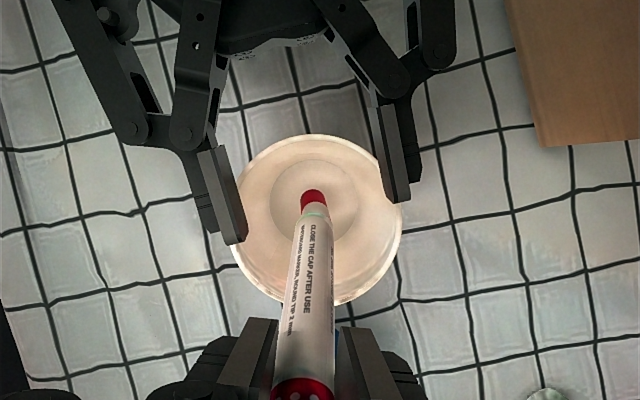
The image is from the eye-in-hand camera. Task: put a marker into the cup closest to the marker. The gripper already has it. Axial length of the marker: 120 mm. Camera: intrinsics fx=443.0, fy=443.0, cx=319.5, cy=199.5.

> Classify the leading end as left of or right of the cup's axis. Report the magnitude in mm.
Right, 0.4 mm

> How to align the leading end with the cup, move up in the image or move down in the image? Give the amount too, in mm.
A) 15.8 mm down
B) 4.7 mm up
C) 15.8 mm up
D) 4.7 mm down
D

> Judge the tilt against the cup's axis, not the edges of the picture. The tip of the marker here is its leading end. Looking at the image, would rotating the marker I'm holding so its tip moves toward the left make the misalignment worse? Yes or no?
No

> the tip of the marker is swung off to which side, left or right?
right

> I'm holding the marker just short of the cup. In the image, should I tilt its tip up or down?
Down

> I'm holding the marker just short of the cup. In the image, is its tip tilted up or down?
Up

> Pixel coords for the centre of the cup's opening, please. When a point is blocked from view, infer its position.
(314, 223)

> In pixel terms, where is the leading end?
(315, 213)

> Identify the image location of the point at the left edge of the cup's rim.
(232, 223)

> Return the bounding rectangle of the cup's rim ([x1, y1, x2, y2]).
[233, 142, 395, 302]

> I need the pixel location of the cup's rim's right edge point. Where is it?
(397, 223)

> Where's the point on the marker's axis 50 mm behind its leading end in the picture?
(310, 285)

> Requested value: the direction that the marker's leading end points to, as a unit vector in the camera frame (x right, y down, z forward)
[0.03, -0.43, 0.90]

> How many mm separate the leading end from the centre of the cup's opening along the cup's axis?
Hard to tell when looking along the axis: probably 0 to 14 mm. A look from the side would help.

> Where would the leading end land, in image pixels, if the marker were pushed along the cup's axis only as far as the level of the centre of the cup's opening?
(315, 212)

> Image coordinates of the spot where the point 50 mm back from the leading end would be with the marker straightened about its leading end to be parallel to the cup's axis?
(316, 232)

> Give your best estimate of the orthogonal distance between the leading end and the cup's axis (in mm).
4.7 mm
